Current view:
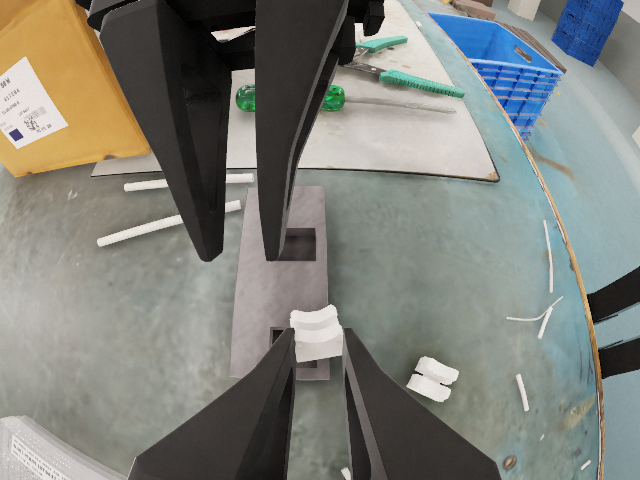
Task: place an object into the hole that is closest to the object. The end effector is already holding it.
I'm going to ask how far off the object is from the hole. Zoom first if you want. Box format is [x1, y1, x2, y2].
[230, 240, 400, 410]
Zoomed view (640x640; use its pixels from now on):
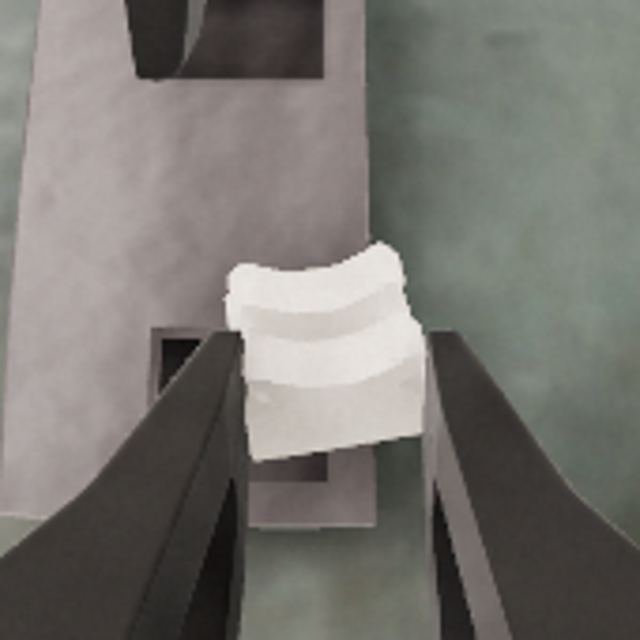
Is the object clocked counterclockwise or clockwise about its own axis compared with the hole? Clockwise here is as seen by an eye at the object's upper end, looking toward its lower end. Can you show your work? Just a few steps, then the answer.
Across its lower end, its midline runs from (240, 399) to (412, 371)
Matched to the hole, that would run from (240, 386) to (414, 384)
So it's rolled about 10° counterclockwise
Answer: counterclockwise
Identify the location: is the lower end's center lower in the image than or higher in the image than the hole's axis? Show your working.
Lower end at (327, 386), hole at (236, 403)
Gap along the axis ≈ 7.3 mm
Pushed straight in, it lands at (328, 394)
Its miss has a component of 9.6 px up in the image
Scale that way ≈ 8.35 px/mm
Offset = 9.6 / 8.35 = 1.1 mm
Answer: higher
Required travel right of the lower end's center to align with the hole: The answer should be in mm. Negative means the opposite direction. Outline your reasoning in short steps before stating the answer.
Lower end at (327, 386), hole at (236, 403)
Gap along the axis ≈ 7.3 mm
Pushed straight in, it lands at (328, 394)
Its miss has a component of 91.6 px right
Scale that way ≈ 8.58 px/mm
Offset = 91.6 / 8.58 = 10.7 mm
Answer: -10.7
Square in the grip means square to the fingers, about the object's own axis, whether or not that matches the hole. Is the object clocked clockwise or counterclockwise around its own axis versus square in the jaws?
counterclockwise
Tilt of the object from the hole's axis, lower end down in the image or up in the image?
down
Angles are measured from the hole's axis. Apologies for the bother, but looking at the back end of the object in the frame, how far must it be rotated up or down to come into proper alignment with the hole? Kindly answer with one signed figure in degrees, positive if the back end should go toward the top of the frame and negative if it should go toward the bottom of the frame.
-27°
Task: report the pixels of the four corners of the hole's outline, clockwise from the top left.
(150, 325), (325, 326), (327, 481), (145, 479)
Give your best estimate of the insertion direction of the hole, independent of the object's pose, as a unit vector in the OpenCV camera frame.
[0.00, 0.47, 0.88]
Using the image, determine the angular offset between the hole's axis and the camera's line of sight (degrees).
9°
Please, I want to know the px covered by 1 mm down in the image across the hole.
8.3
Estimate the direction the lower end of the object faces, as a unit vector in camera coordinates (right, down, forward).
[0.02, 0.82, 0.57]
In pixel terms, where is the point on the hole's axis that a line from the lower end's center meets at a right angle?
(230, 395)
